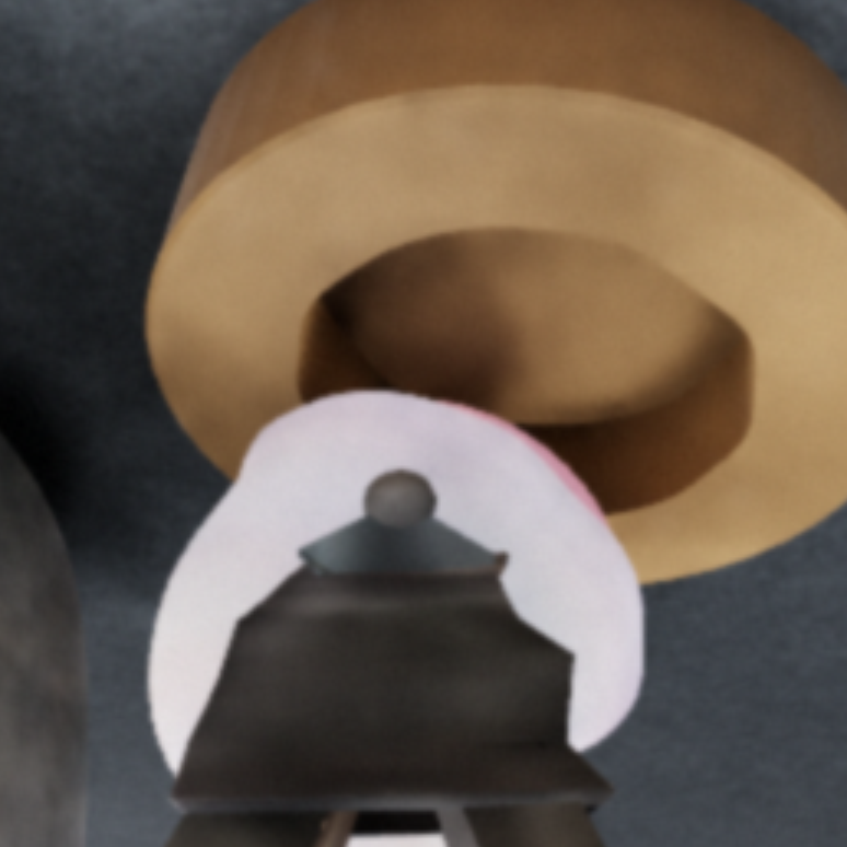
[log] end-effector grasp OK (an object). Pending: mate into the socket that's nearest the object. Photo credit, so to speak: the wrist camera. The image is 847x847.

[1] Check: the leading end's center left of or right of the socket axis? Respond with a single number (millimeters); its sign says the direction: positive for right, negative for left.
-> -3.2
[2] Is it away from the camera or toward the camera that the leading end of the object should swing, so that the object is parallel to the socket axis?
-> Toward
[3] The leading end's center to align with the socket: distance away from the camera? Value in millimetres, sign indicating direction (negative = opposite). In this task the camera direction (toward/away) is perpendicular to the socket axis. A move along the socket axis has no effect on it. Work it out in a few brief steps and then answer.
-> Leading end at [482, 518], socket at [526, 394]
Gap along the axis ≈ 8.1 mm
Pushed straight in, it lands at [489, 457]
Its miss has a component of 67.2 px away from the camera
Scale that way ≈ 5.65 px/mm
Offset = 67.2 / 5.65 = 11.9 mm
Answer: -11.9
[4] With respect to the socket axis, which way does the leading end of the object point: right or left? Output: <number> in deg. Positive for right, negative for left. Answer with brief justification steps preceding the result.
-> Leading end at [482, 518]
10 mm back along its center line: [437, 581]
If it were straight, that would be at [474, 598]
The difference has a component of 38.4 px left
At about 9.67 px/mm, that's 38.4 / 9.67 = 4.0 mm
Its back end leans asin(4.0 / 10) = 24° that way, so its leading end points right
Answer: 24
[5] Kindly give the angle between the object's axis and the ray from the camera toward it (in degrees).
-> 53 deg
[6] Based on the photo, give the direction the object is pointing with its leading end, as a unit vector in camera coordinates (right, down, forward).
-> [0.47, -0.71, 0.53]
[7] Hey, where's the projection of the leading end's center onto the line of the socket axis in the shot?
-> [520, 456]
